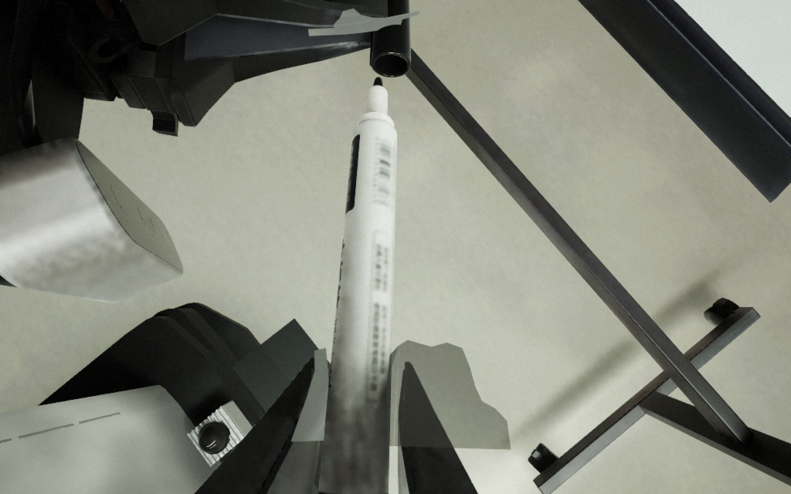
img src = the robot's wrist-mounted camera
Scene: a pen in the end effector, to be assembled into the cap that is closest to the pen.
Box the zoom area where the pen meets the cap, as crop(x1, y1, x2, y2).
crop(320, 30, 470, 180)
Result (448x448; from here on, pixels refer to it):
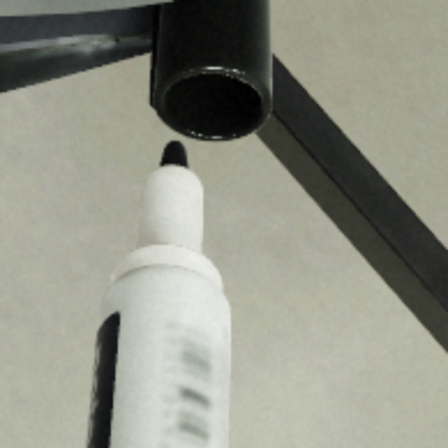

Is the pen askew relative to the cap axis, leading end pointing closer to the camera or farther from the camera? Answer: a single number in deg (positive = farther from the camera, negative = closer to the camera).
+15

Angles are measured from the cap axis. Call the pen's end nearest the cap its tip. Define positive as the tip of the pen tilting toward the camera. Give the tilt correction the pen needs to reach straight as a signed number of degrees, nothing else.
15

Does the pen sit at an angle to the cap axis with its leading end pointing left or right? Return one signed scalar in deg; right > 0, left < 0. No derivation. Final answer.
+1

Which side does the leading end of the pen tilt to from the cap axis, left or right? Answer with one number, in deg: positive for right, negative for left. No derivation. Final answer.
+1

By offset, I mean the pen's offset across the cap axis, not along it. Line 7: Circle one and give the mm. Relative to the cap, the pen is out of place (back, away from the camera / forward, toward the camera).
Back, away from the camera, 4.1 mm

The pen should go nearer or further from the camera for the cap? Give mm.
Nearer, 4.1 mm.

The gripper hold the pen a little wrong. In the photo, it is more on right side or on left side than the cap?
Left side

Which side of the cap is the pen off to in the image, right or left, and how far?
Left, 4.4 mm

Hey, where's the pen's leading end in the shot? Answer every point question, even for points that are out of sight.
(175,143)

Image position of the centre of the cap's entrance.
(212,107)

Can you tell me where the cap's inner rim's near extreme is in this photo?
(214,75)

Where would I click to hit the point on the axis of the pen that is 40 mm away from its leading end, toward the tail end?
(159,406)

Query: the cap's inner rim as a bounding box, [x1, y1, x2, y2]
[163, 75, 261, 136]

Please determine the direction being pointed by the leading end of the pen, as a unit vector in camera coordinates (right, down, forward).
[0.02, -0.90, 0.44]

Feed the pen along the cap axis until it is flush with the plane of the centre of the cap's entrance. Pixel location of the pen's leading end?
(176,126)
